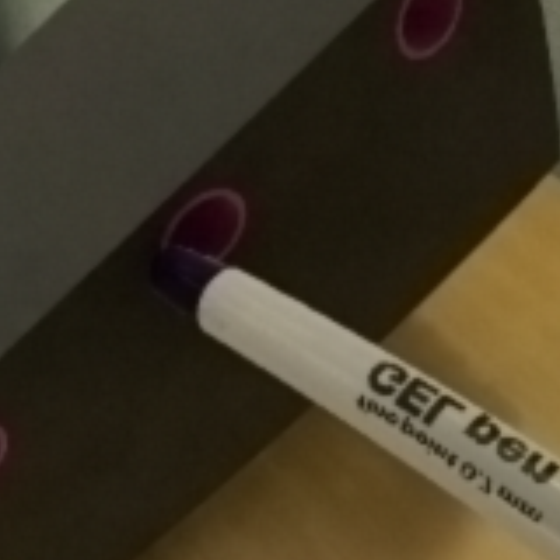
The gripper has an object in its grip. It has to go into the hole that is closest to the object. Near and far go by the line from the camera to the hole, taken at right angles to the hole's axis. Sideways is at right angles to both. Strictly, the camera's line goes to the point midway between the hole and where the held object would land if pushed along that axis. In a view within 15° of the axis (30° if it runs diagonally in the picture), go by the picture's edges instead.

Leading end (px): (160, 265)
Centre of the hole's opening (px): (204, 233)
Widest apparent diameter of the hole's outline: 87 px
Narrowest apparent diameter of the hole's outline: 53 px
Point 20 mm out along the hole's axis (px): (279, 309)
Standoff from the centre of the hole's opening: 1.8 mm
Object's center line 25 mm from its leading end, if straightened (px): (254, 368)
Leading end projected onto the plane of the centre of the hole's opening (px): (154, 258)
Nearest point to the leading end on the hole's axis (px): (210, 240)
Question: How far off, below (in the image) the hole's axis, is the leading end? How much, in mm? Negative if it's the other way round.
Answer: 8.6
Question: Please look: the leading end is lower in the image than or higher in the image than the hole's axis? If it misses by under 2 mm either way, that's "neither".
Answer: Lower
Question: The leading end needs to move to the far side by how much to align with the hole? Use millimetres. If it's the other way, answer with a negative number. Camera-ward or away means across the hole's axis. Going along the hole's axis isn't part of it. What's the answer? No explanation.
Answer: 4.7
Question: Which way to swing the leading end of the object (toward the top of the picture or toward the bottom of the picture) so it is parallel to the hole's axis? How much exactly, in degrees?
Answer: Up, 13°
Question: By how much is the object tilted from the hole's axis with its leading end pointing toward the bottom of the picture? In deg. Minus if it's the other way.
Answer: 13
